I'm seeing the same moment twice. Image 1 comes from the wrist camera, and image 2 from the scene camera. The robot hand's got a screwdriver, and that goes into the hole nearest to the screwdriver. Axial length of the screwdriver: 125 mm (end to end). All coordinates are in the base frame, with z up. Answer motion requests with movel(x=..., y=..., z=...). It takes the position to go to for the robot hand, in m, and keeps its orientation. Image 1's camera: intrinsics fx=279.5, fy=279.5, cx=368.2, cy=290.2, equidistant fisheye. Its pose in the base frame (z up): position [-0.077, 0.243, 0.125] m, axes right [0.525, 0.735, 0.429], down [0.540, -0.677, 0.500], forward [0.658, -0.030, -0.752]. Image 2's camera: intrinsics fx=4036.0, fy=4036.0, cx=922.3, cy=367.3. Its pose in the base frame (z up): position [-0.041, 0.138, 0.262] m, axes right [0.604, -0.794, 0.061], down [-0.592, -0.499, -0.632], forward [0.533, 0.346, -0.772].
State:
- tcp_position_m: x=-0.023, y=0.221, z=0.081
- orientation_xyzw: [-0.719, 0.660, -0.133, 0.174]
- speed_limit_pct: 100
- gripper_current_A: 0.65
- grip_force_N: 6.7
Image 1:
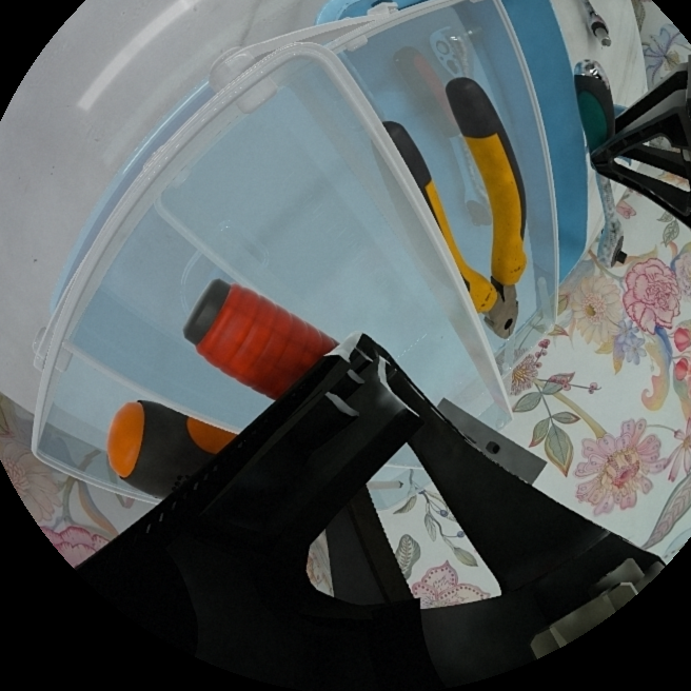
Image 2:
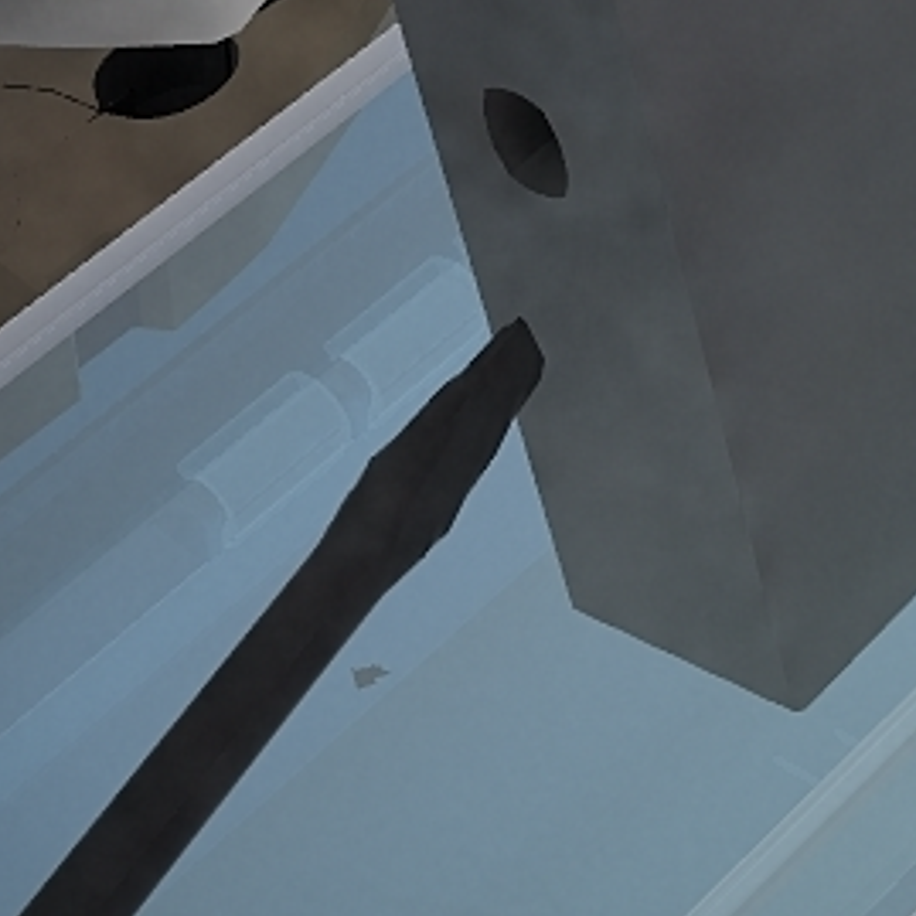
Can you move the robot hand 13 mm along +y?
movel(x=-0.023, y=0.234, z=0.081)

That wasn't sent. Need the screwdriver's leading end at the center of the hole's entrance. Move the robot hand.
movel(x=-0.018, y=0.225, z=0.089)
